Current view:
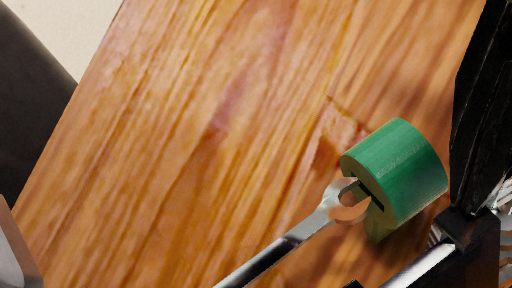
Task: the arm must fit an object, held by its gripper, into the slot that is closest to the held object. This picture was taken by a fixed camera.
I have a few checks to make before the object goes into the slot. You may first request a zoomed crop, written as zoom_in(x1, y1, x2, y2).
zoom_in(210, 98, 400, 288)
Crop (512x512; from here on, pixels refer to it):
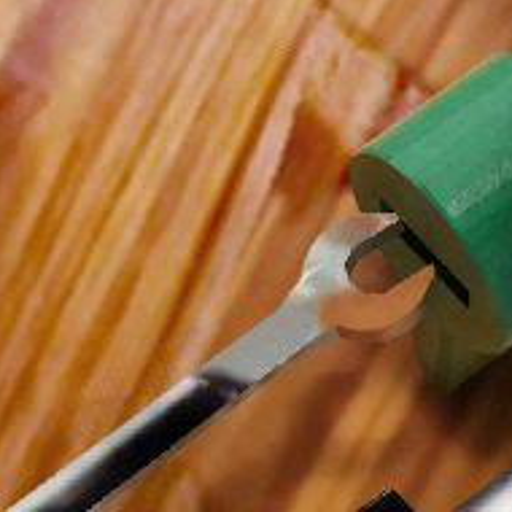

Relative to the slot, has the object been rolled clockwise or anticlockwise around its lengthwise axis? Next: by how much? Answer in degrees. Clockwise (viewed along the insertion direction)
3° anticlockwise

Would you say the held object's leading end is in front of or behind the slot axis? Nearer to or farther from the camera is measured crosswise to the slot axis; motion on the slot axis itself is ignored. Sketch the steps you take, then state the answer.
Leading end at (418,243), slot at (424,253)
Gap along the axis ≈ 1.5 mm
Pushed straight in, it lands at (427,236)
Its miss has a component of 11.8 px toward the viewer
Scale that way ≈ 2.33 px/mm
Offset = 11.8 / 2.33 = 5.1 mm
So: in front

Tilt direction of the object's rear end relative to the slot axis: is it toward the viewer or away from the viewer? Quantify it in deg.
9° away

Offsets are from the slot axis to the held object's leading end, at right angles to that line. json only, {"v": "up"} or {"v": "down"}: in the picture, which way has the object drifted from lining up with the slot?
{"v": "up"}

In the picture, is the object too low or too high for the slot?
It's too high in the picture.

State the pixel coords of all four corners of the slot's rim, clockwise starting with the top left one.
(380,197), (469,291), (469,310), (381,216)

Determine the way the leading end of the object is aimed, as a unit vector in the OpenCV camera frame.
[0.81, -0.58, 0.11]

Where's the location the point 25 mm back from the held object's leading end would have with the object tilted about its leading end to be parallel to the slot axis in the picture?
(267,351)

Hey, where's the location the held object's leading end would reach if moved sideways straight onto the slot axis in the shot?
(416,260)
